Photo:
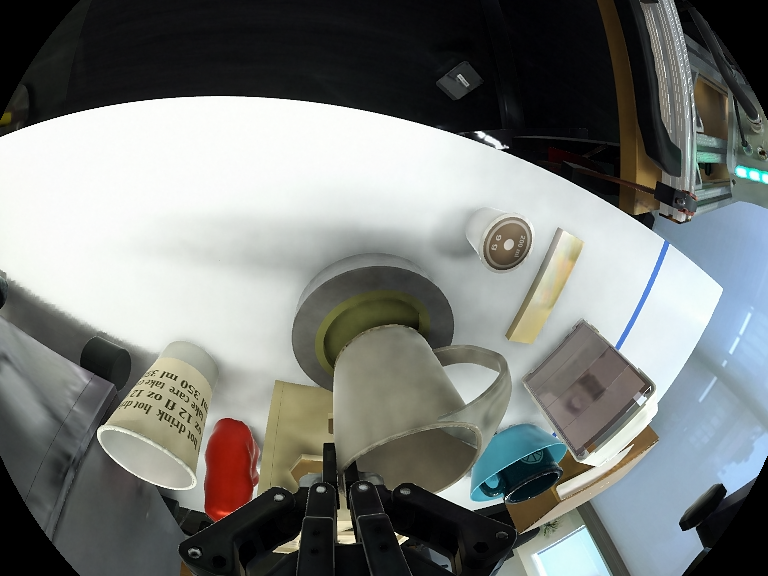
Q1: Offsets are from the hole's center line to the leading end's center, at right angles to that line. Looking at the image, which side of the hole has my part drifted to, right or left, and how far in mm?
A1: Right, 2 mm
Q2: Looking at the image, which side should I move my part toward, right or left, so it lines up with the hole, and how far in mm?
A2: Left, 2 mm
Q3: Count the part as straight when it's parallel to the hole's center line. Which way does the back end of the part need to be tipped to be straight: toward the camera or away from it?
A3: The back end needs to be tipped away from the camera.
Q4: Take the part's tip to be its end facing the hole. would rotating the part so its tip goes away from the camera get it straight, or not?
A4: no
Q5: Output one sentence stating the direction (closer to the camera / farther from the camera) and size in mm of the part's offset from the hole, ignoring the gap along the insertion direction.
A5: The part is 18 mm farther from the camera.
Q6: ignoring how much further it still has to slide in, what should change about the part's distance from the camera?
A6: make it closer
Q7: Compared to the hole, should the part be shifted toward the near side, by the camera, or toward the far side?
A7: Toward the near side, 18 mm.
